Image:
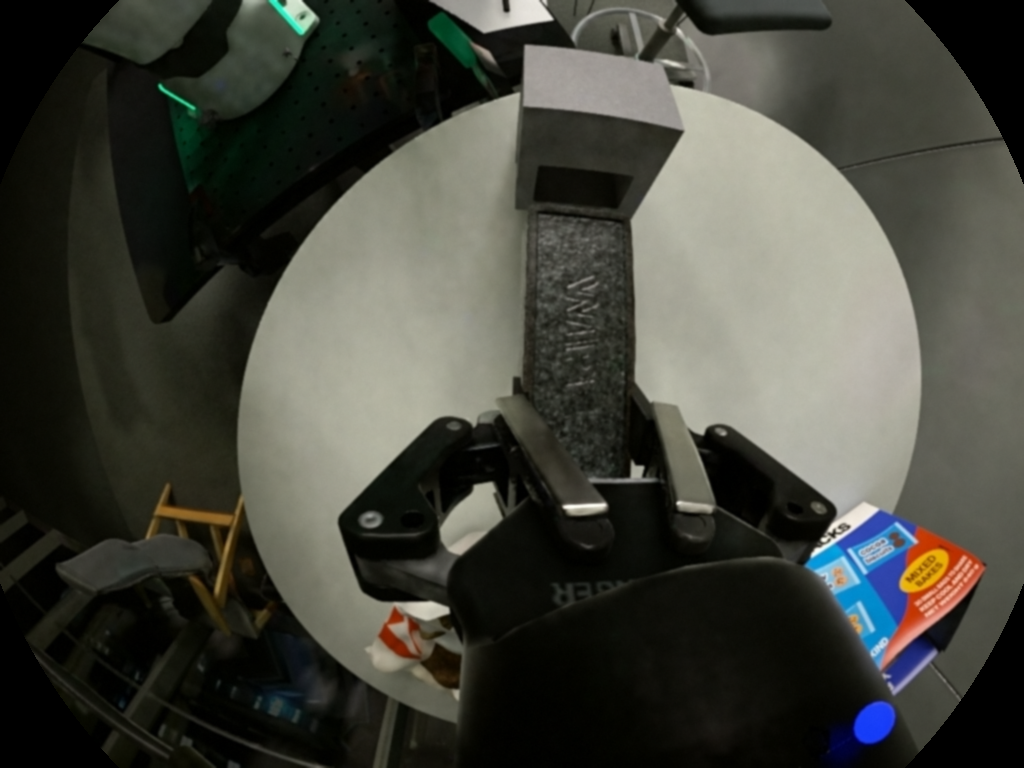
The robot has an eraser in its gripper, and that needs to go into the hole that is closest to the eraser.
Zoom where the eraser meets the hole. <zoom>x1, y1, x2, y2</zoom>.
<zoom>330, 140, 860, 670</zoom>
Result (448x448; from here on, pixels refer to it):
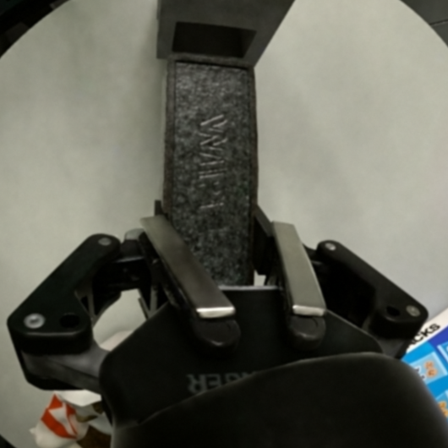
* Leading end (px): (206, 68)
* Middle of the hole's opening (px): (212, 40)
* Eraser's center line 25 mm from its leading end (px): (206, 108)
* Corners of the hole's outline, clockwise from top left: (175, 21), (257, 30), (243, 58), (171, 51)
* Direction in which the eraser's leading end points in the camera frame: [0.03, -1.00, 0.04]
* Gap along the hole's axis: 0.0273 m
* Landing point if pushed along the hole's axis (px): (204, 33)
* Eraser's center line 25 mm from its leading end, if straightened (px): (207, 106)
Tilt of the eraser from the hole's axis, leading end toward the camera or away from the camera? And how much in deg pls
Toward, 5.2 deg
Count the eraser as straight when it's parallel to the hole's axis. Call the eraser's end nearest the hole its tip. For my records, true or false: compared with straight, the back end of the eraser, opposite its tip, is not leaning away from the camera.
False
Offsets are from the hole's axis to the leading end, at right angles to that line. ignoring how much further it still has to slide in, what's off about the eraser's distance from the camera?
it's too close
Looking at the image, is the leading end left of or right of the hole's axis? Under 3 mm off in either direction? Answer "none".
Left
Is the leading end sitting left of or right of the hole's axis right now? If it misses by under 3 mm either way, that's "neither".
Left
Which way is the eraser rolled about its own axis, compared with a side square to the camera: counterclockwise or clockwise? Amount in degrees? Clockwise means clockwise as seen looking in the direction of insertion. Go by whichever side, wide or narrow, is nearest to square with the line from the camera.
Clockwise, 12.6 deg
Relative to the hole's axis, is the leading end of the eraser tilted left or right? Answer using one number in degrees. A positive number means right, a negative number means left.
+1.2
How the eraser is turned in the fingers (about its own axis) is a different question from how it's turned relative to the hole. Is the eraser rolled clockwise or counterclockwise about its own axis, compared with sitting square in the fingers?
Clockwise
